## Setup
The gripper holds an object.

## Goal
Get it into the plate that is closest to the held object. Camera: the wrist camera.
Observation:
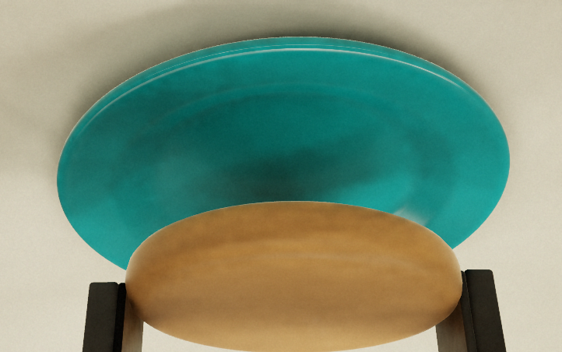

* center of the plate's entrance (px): [285, 208]
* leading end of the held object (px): [291, 267]
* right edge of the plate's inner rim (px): [484, 196]
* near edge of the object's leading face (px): [286, 195]
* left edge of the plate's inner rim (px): [89, 220]
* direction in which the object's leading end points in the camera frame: [0.01, -0.88, 0.48]
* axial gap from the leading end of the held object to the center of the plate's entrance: 19 mm
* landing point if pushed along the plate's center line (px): [286, 192]
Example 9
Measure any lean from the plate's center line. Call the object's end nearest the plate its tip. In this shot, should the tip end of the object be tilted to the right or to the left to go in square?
It should be tilted to the left.
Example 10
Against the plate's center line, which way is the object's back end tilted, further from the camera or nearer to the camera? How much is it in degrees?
5.9° further
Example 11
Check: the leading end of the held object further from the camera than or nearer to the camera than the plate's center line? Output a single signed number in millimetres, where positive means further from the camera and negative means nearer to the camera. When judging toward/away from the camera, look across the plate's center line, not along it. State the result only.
-6
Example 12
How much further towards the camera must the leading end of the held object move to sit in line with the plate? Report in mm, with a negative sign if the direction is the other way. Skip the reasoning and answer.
-6
